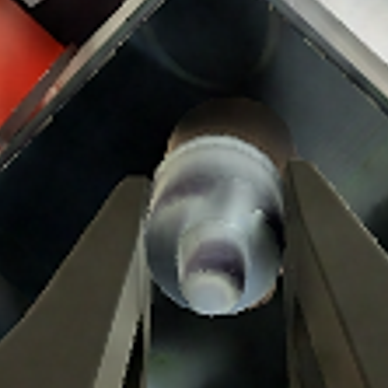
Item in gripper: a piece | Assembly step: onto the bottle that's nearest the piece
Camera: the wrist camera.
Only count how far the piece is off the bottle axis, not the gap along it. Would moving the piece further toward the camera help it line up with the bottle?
No

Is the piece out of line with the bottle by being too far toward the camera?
Yes

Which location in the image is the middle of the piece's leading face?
(218,201)

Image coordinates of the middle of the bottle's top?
(231,265)

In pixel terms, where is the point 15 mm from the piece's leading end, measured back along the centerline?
(215,257)

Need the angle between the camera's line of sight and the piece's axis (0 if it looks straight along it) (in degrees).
22.0

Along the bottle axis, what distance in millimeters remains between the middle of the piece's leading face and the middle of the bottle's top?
2.6 mm

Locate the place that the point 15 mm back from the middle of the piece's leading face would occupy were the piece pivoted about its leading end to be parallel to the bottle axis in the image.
(215,258)

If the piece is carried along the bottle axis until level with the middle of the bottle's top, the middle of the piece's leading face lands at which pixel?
(219,193)

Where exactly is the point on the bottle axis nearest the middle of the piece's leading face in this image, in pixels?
(231,275)
